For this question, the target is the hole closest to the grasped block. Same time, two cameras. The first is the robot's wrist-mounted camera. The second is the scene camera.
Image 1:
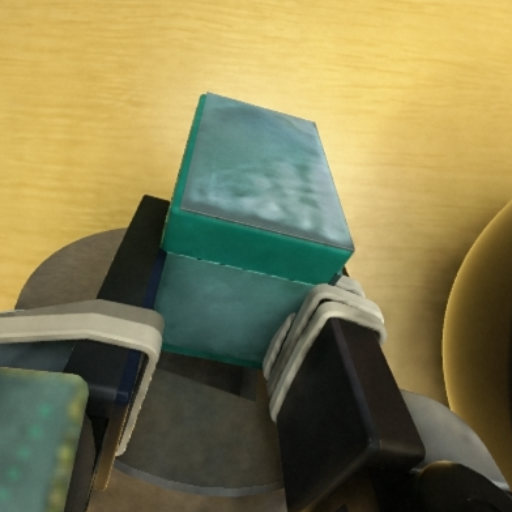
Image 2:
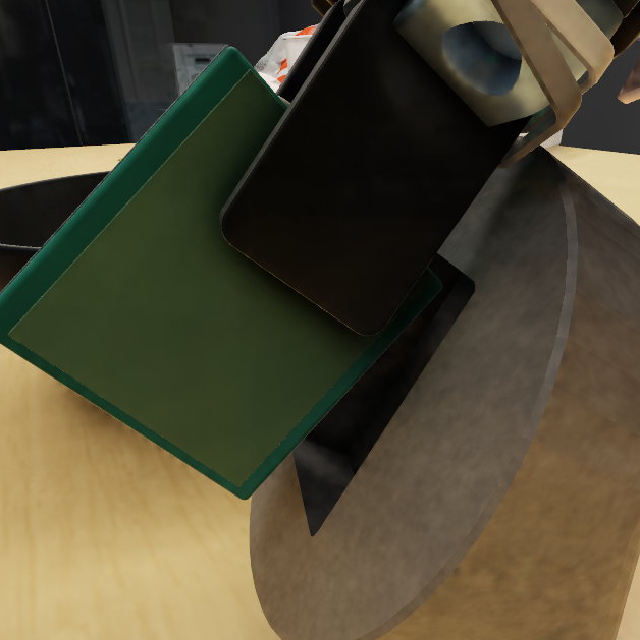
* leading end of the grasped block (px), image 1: (211, 283)
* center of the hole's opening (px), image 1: (202, 307)
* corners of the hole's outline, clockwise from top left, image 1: (168, 248), (262, 279), (255, 402), (106, 351)
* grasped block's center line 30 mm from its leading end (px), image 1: (250, 186)
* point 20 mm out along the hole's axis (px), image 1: (225, 238)
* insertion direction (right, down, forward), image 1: [-0.28, 0.87, 0.41]
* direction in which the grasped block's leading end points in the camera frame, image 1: [-0.25, 0.72, 0.65]
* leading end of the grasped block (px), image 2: (322, 366)
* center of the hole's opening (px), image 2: (363, 374)
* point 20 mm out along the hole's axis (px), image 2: (244, 320)
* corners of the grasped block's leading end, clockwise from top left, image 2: (380, 259), (449, 285), (246, 505), (225, 428)
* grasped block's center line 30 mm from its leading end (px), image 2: (157, 222)
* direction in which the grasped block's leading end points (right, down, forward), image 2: [0.65, 0.59, 0.48]
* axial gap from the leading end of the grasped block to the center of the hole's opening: 6 mm
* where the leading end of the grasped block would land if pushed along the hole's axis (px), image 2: (357, 381)
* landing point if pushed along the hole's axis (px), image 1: (205, 303)
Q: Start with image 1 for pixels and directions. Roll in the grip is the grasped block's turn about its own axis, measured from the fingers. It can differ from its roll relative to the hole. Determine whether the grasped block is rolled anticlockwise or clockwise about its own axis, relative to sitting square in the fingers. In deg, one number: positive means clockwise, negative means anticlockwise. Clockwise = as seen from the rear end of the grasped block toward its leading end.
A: -1
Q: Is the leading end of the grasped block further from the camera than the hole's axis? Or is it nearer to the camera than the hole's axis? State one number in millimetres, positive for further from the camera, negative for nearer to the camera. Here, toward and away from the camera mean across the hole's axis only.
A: 2
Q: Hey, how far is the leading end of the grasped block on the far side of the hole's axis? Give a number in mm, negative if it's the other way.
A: 2
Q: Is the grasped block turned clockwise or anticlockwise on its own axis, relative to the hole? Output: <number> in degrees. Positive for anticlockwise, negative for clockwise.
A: 9
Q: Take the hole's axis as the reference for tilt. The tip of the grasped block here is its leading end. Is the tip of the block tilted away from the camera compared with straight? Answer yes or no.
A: yes
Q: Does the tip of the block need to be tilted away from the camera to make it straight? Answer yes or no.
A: no
